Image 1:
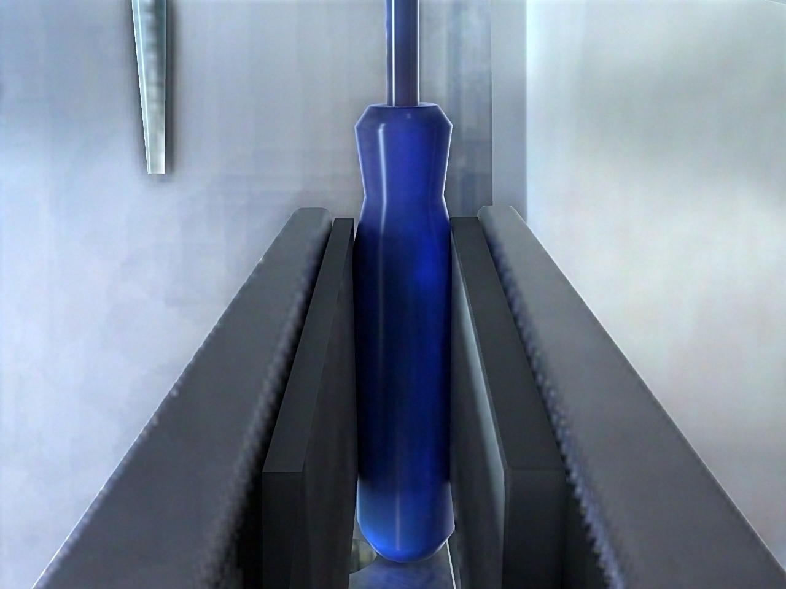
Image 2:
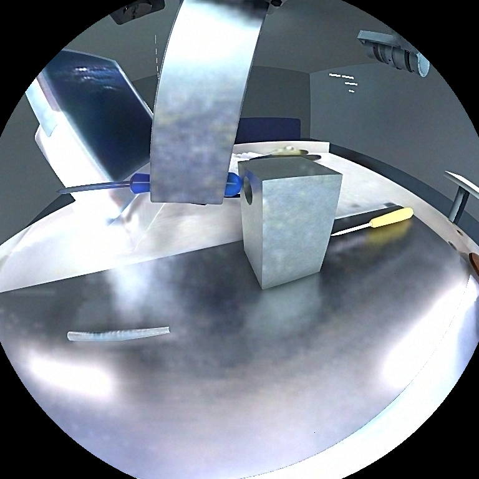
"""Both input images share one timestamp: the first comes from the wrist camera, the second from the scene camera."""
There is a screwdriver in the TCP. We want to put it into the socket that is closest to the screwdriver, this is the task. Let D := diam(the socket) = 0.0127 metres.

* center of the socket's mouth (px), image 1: (322, 555)
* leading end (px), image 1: (407, 542)
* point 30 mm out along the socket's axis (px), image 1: (316, 300)
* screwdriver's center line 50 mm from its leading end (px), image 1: (404, 106)
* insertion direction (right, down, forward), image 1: [0.02, 1.00, 0.08]
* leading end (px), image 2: (238, 184)
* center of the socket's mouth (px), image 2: (247, 190)
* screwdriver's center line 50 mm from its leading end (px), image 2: (132, 183)
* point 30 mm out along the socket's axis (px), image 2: (177, 204)
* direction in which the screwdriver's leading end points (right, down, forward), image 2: [0.96, -0.02, 0.29]
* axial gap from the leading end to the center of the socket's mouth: 1.3 mm
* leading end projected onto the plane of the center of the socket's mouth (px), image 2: (241, 184)
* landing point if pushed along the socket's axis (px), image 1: (407, 553)

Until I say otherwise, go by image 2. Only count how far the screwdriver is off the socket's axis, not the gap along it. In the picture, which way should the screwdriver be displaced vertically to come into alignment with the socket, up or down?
Down

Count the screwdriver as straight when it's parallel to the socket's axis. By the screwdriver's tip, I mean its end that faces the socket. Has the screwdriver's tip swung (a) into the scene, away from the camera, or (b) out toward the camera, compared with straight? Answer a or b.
a

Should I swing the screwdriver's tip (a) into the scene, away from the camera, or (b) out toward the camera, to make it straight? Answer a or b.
b

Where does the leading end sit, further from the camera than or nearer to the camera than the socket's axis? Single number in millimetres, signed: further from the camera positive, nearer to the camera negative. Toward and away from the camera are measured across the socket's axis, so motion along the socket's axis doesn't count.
9.3

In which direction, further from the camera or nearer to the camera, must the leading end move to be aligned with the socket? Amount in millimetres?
nearer, 9.3 mm
